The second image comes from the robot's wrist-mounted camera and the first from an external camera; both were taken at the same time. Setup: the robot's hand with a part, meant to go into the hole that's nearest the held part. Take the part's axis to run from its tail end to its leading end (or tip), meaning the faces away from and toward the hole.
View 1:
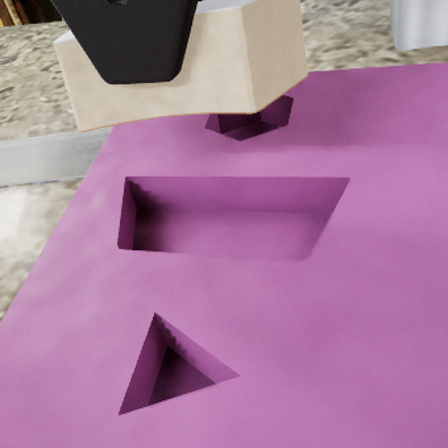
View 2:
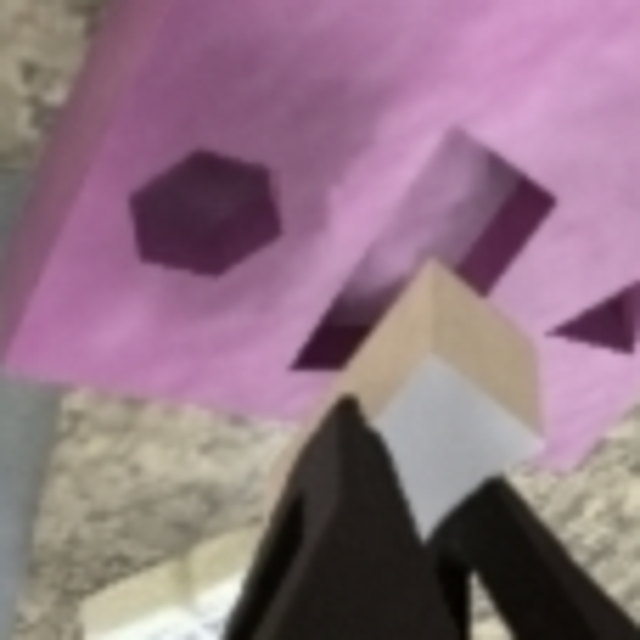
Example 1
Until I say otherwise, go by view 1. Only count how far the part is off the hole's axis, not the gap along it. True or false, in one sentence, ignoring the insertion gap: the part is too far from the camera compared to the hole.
True, it is too far from the camera.

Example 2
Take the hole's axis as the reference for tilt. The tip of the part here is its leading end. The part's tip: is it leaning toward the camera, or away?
toward

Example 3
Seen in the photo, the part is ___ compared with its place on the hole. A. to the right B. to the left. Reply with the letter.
B
